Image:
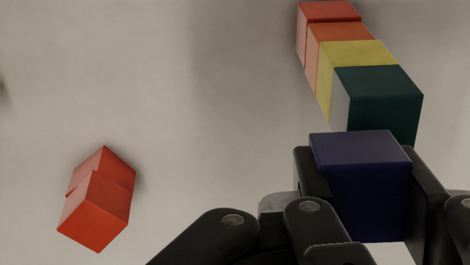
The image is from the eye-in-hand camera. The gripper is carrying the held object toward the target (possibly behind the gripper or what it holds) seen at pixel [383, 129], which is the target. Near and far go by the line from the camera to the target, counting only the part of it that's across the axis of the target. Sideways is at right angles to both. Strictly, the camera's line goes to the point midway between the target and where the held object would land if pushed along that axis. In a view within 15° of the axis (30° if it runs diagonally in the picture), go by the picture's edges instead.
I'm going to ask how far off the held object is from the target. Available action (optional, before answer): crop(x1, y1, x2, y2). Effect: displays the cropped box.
crop(220, 15, 470, 265)
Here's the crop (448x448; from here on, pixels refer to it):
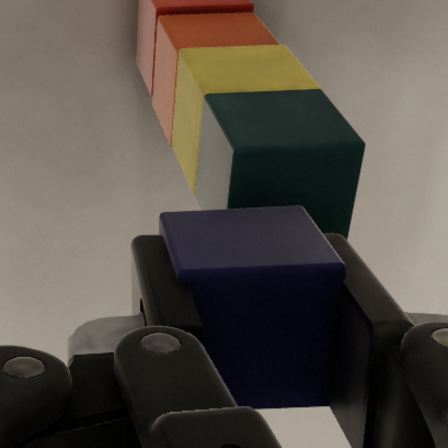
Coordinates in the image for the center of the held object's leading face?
[229, 272]
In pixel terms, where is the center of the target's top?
[292, 204]
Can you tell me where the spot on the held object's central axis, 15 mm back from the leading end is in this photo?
[246, 310]
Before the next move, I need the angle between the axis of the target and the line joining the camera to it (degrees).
36 degrees
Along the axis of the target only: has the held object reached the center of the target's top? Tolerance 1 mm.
No
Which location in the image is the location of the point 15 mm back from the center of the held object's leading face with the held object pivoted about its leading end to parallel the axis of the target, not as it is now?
[251, 324]
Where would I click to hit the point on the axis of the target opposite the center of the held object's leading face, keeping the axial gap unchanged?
[318, 247]
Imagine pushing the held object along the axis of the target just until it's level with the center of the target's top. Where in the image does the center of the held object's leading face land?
[209, 228]
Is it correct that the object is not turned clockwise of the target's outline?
Yes
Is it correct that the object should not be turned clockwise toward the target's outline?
No
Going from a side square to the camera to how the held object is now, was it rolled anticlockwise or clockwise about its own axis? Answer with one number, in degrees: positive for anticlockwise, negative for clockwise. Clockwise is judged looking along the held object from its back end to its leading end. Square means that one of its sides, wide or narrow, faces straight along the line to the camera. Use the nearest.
-23
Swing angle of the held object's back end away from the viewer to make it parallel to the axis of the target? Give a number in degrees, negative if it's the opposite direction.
11
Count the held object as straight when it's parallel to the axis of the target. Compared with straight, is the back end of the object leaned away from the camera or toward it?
Toward the camera
